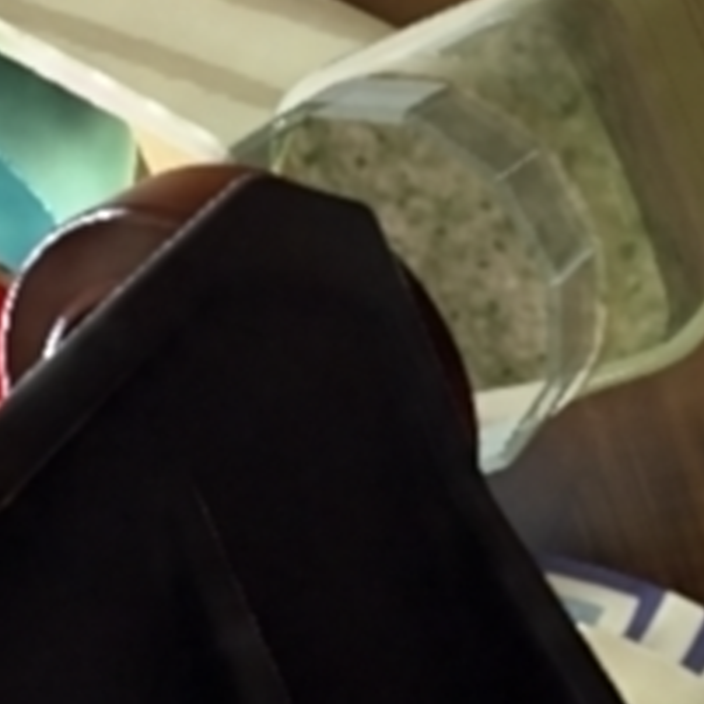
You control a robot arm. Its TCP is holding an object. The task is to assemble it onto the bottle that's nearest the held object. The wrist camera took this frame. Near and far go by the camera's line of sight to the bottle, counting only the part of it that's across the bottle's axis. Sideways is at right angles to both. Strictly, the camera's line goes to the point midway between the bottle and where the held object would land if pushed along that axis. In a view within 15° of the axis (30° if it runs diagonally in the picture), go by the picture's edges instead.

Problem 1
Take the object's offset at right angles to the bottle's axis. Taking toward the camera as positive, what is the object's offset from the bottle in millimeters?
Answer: -10 mm
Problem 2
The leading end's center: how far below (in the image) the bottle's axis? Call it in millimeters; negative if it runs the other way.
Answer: 0
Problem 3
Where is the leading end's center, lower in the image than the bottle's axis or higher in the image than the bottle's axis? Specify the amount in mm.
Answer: 0 mm
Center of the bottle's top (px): [368, 304]
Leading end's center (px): [261, 392]
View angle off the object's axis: 45 degrees
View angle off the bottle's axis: 38 degrees
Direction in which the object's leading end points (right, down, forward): [0.58, -0.45, 0.68]
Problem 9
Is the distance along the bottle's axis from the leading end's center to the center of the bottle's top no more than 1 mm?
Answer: No
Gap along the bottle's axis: 8 mm
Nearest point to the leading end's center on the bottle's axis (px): [323, 338]
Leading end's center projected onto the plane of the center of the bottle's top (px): [306, 357]
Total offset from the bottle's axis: 10 mm
